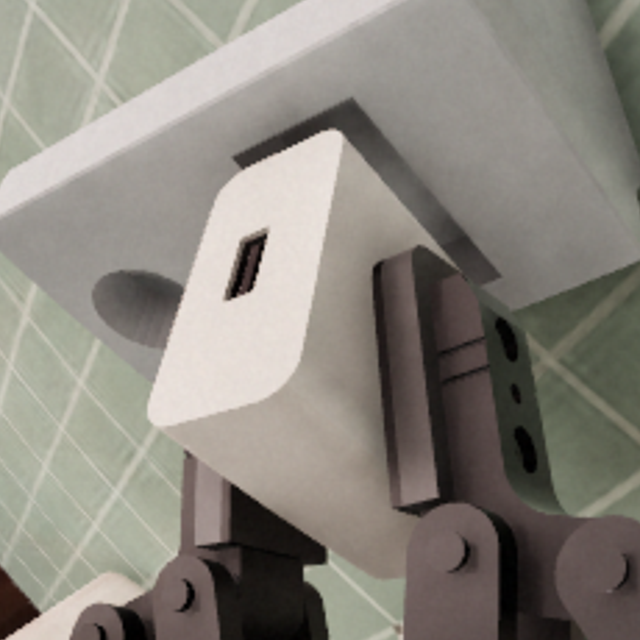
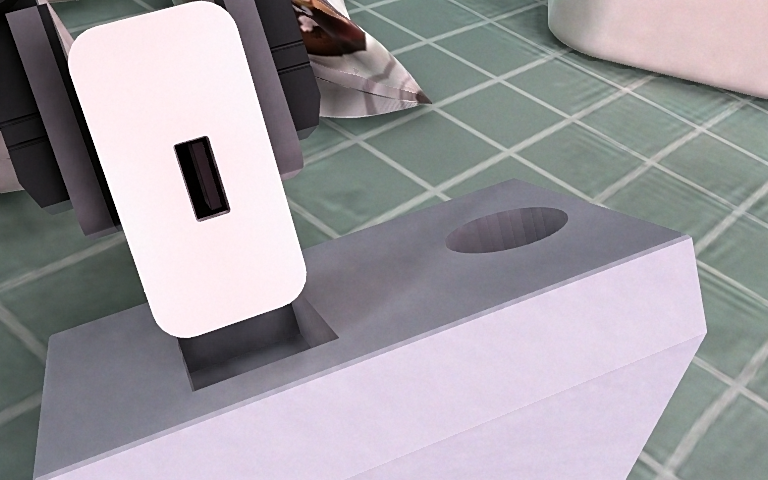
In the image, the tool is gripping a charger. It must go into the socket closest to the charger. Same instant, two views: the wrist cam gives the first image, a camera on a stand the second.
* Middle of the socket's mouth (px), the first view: (372, 221)
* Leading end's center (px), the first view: (369, 247)
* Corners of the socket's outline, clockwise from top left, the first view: (230, 157), (352, 96), (502, 277), (388, 320)
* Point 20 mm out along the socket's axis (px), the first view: (361, 304)
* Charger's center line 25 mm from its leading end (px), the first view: (353, 362)
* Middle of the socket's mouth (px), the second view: (243, 321)
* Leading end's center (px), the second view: (219, 283)
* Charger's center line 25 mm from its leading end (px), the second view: (179, 156)
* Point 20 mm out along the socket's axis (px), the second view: (212, 225)
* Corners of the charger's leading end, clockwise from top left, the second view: (152, 270), (252, 238), (304, 299), (174, 343)
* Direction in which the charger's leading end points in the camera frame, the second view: [0.24, 0.93, 0.29]
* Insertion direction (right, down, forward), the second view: [0.25, 0.93, 0.29]
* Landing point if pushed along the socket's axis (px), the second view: (234, 329)
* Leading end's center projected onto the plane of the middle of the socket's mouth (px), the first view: (374, 208)

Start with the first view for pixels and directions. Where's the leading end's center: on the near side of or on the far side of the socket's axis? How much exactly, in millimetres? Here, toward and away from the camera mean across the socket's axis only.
3.2 mm to the near side

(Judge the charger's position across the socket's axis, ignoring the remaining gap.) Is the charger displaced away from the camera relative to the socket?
No

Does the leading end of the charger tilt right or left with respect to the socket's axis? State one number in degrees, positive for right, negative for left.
0

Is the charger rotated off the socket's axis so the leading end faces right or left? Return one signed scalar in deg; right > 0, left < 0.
0

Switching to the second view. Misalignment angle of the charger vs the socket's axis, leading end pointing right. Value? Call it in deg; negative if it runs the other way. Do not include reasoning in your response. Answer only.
0

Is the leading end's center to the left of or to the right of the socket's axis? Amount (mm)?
2.0 mm left
